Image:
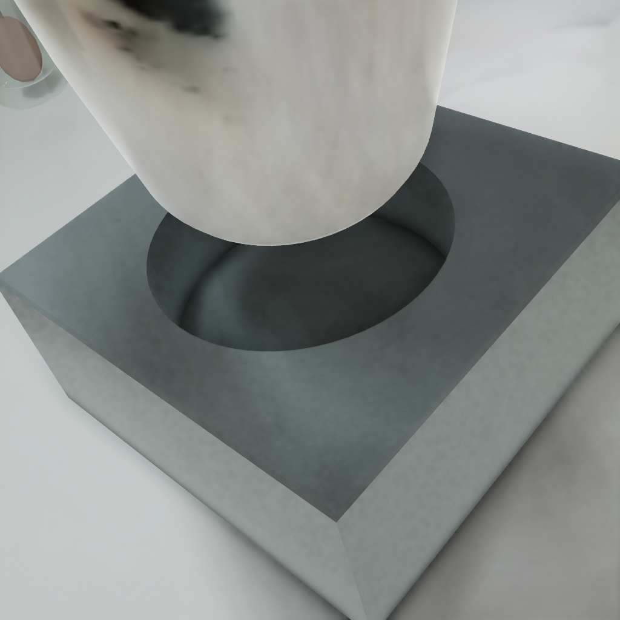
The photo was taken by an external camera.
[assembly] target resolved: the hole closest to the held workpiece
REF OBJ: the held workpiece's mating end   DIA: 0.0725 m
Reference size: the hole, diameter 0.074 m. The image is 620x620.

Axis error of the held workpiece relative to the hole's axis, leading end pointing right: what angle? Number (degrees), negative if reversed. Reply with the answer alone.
-0.5
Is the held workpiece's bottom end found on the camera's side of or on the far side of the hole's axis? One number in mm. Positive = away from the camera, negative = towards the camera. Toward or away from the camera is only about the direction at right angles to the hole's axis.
11
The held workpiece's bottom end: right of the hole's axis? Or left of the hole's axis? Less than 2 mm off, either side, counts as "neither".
right
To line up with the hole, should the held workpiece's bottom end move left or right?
left
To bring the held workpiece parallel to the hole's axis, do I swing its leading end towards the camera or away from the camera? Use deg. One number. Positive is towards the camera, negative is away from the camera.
17.5
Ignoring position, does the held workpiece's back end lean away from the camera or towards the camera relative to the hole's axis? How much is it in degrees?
17.5 degrees towards
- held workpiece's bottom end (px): (282, 126)
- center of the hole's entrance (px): (297, 232)
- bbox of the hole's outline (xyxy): [147, 139, 453, 350]
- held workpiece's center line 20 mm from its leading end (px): (268, 63)
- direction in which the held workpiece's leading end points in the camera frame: [0.11, 0.45, 0.89]
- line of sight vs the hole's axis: 50.4 degrees
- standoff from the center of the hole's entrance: 22 mm
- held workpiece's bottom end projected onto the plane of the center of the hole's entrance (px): (301, 202)
